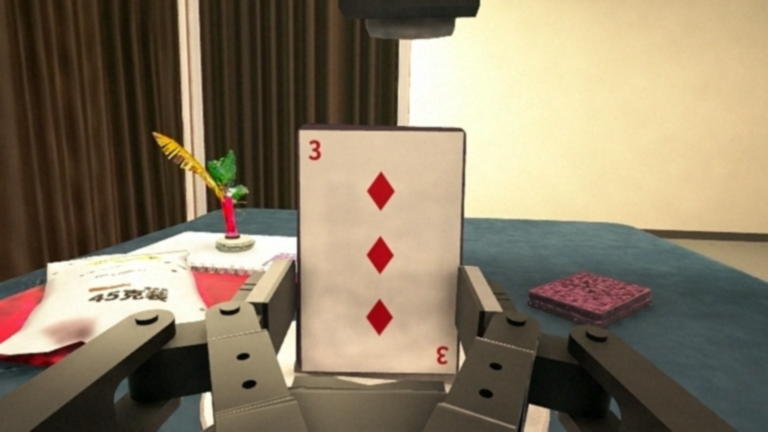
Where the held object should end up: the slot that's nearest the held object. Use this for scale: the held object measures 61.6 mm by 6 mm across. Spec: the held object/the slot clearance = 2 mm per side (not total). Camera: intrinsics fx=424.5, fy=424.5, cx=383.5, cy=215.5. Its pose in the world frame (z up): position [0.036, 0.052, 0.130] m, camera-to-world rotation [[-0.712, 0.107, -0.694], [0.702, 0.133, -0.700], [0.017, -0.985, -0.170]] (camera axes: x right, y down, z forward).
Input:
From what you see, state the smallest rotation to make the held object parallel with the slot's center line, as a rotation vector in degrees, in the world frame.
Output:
[-2, 3, 0]
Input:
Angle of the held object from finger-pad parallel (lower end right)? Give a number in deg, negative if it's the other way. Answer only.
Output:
1
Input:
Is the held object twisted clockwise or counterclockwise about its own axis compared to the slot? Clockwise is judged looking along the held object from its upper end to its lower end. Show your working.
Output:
Across its lower end, its midline runs from (299, 368) to (454, 373)
Matched to the slot, that would run from (301, 365) to (455, 376)
So it's rolled about 5° counterclockwise
Answer: counterclockwise
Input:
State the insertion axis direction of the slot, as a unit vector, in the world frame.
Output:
[0.00, 0.00, -1.00]
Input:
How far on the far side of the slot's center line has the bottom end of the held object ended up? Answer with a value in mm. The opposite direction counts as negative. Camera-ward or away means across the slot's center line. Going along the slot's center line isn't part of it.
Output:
-0.3
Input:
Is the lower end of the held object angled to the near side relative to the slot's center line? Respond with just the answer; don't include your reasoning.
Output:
yes
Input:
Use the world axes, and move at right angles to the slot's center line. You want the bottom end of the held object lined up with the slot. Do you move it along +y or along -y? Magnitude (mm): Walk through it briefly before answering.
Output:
Move right ≈ -0.2 mm, along [-0.72, 0.70, 0.00]
Move to the far side ≈ 0.3 mm, along [-0.70, -0.72, 0.00]
y: -0.2 × 0.7 + 0.3 × -0.72 = -0.4 mm
Answer: -y, 0.4 mm
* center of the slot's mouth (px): (376, 371)
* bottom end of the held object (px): (376, 370)
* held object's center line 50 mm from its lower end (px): (379, 239)
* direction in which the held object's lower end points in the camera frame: [-0.02, 0.99, 0.11]
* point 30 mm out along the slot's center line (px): (377, 296)
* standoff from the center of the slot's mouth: 0.5 mm
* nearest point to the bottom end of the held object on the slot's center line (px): (376, 370)
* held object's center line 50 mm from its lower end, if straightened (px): (378, 241)
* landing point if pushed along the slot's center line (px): (376, 372)
